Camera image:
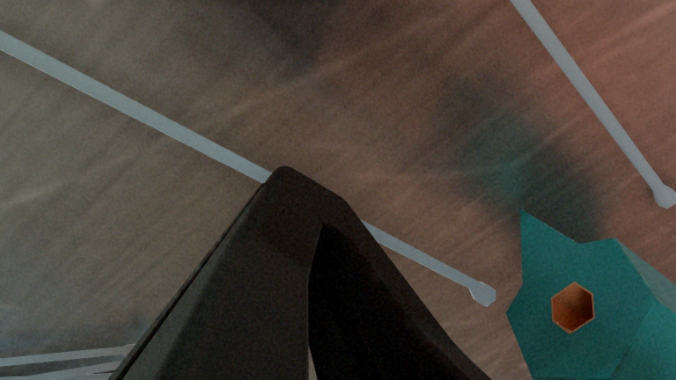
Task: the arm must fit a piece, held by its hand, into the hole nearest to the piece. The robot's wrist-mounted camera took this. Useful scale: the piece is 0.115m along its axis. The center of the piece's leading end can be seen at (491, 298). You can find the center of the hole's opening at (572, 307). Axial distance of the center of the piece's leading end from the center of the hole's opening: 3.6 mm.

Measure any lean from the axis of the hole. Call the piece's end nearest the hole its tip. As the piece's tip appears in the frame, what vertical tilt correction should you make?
Tip tilted down
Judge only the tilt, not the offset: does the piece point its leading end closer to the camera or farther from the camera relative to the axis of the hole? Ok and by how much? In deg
farther, 4 deg
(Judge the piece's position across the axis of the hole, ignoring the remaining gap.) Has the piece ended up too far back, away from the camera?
Yes
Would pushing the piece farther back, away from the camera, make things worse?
Yes
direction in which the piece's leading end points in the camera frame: [0.75, 0.41, 0.52]
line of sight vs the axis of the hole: 38 deg
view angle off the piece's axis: 41 deg
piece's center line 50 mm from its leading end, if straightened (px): (312, 195)
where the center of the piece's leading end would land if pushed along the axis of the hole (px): (501, 304)
